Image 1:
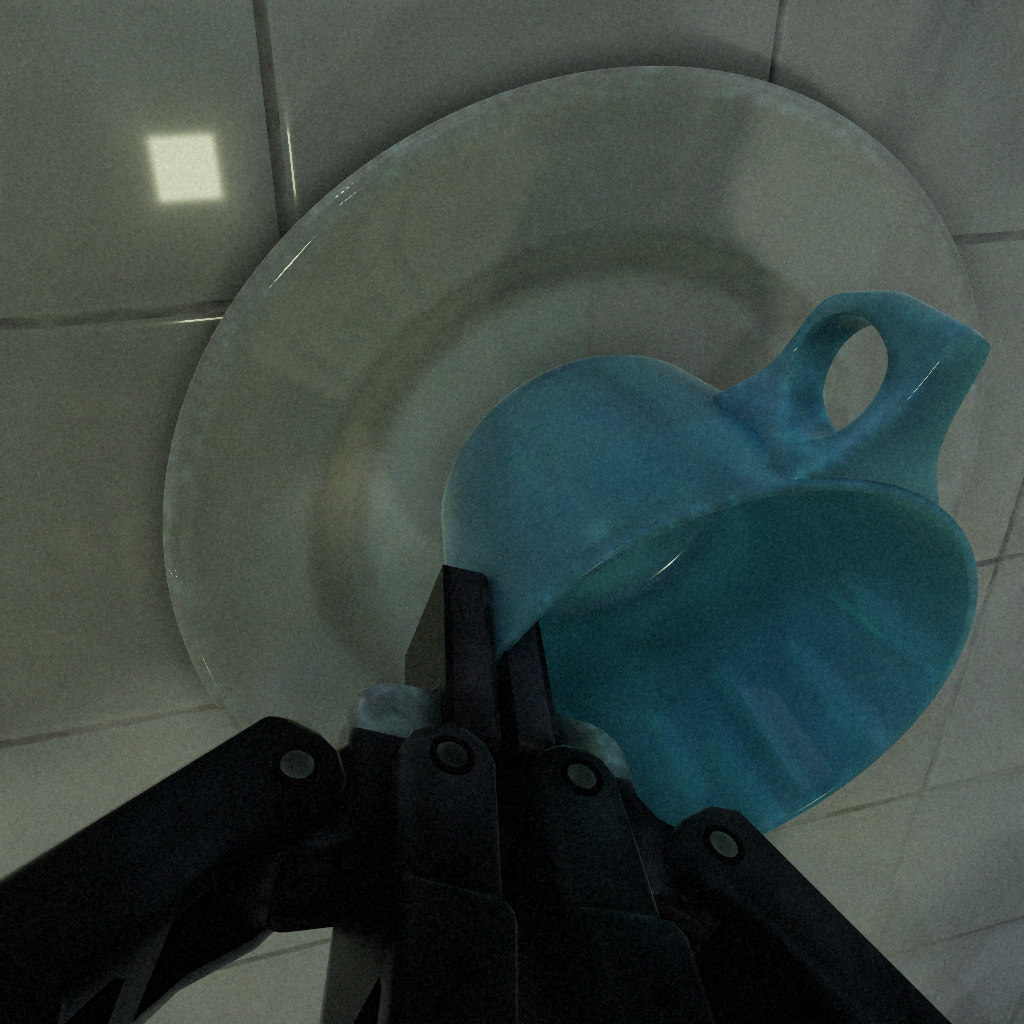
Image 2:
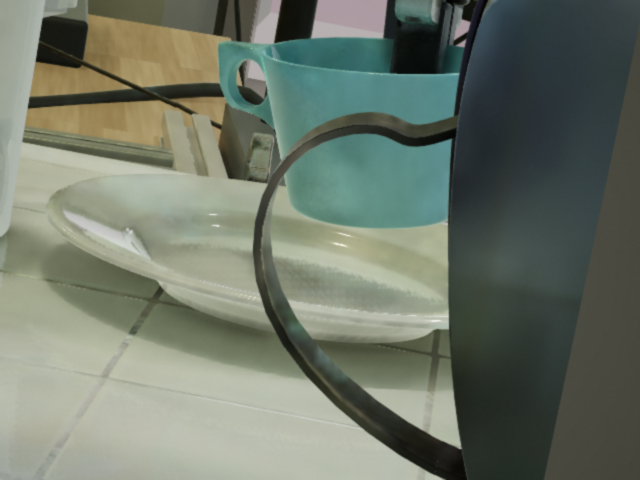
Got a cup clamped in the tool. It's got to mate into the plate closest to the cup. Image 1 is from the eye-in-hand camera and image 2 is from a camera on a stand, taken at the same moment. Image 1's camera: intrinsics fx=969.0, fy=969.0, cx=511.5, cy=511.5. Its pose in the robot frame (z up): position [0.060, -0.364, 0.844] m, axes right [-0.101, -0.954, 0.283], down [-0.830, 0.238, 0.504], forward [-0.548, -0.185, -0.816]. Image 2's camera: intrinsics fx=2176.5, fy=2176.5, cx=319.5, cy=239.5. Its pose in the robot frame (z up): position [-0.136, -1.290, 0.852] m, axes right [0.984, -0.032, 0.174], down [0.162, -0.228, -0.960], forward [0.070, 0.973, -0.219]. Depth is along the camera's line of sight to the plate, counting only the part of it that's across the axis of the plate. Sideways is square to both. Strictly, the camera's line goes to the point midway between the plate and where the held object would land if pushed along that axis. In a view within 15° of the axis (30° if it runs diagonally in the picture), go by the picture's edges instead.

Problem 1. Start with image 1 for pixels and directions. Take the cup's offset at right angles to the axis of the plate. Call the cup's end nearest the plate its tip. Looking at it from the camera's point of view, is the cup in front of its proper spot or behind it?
front
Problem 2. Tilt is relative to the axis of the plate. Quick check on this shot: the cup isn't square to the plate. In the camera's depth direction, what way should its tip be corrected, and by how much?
Away from the camera, 6°
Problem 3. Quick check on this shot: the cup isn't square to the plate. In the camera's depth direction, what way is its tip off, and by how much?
Toward the camera, 6°
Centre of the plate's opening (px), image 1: (613, 528)
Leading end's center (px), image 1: (589, 487)
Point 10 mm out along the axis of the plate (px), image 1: (628, 549)
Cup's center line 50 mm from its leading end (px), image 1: (690, 645)
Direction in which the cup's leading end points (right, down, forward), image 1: [-0.31, -0.59, 0.75]
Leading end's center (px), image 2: (372, 211)
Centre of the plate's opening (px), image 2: (310, 243)
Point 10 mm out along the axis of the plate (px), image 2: (314, 219)
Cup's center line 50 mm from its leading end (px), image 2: (381, 91)
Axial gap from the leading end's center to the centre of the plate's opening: 15 mm
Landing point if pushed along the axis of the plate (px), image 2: (366, 246)
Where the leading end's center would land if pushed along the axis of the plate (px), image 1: (566, 456)
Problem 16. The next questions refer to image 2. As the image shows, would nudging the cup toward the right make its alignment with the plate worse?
Yes
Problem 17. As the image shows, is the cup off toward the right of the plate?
Yes
